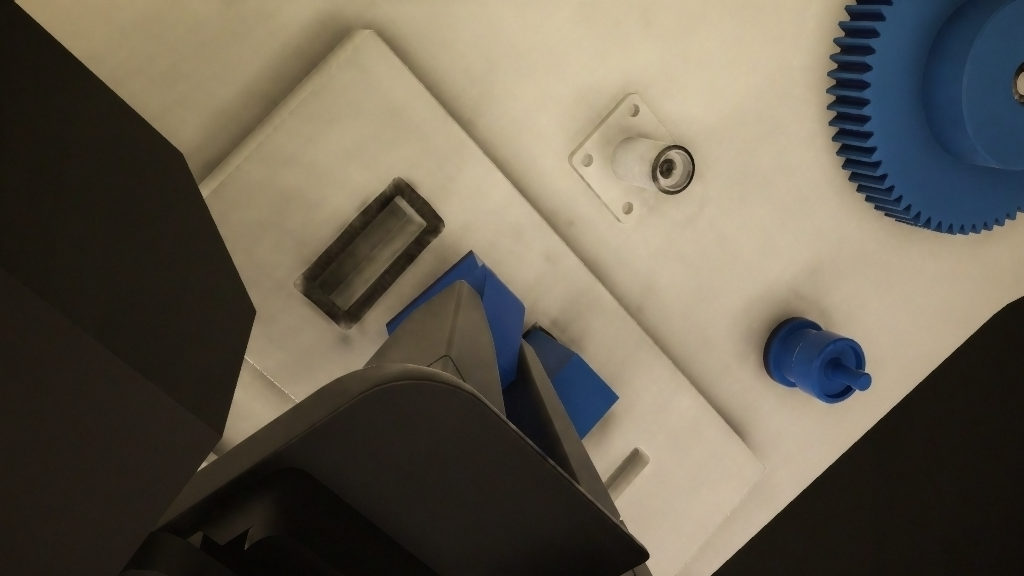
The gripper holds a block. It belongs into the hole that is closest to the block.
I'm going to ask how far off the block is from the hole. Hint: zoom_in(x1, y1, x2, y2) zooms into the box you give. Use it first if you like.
zoom_in(240, 120, 610, 490)
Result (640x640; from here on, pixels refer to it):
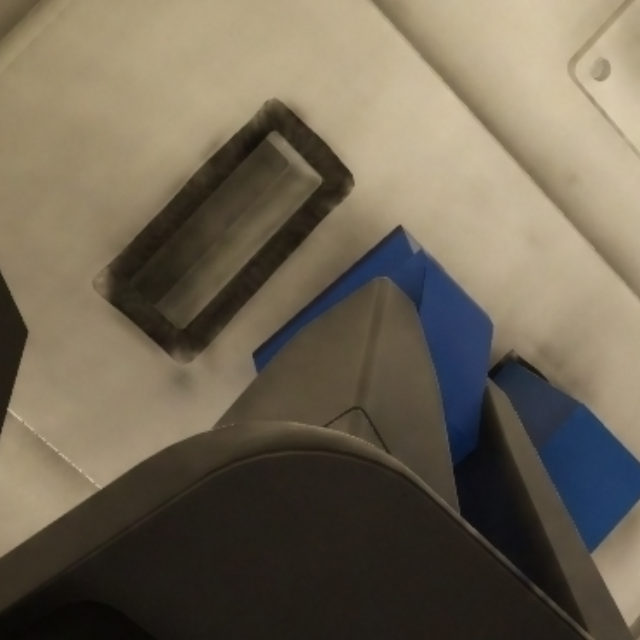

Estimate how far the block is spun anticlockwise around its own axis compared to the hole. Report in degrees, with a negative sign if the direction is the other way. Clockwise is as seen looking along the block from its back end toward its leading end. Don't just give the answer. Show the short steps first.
Across its leading end, its midline runs from (274, 374) to (422, 246)
Matched to the hole, that would run from (273, 373) to (423, 247)
So it's rolled about 1° anticlockwise
So: 1

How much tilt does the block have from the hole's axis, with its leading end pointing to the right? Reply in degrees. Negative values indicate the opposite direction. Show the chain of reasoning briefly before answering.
Leading end at (348, 310)
10 mm back along its center line: (365, 360)
If it were straight, that would be at (387, 337)
The difference has a component of 20.6 px to the left
At about 10.68 px/mm, that's 20.6 / 10.68 = 1.9 mm
Its back end leans asin(1.9 / 10) = 11° that way, so its leading end points to the right
So: 11

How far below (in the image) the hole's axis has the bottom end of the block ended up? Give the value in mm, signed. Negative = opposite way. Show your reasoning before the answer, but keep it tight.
Leading end at (348, 310), hole at (229, 231)
Gap along the axis ≈ 4.1 mm
Pushed straight in, it lands at (332, 300)
Its miss has a component of 79.5 px toward the bottom of the picture
Scale that way ≈ 10.46 px/mm
Offset = 79.5 / 10.46 = 7.6 mm
So: 7.6

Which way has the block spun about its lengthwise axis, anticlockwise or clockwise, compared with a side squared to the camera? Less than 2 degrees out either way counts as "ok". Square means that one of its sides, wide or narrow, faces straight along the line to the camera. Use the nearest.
anticlockwise

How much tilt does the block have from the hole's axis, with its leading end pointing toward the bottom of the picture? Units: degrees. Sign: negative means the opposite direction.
-11

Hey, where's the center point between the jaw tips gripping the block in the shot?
(381, 357)

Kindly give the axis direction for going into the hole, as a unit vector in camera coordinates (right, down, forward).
[-0.40, -0.22, 0.89]

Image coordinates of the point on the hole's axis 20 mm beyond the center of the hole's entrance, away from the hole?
(300, 278)

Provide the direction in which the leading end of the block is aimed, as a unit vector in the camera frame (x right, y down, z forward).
[-0.21, -0.43, 0.88]

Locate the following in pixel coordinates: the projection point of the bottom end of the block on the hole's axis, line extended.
(242, 240)
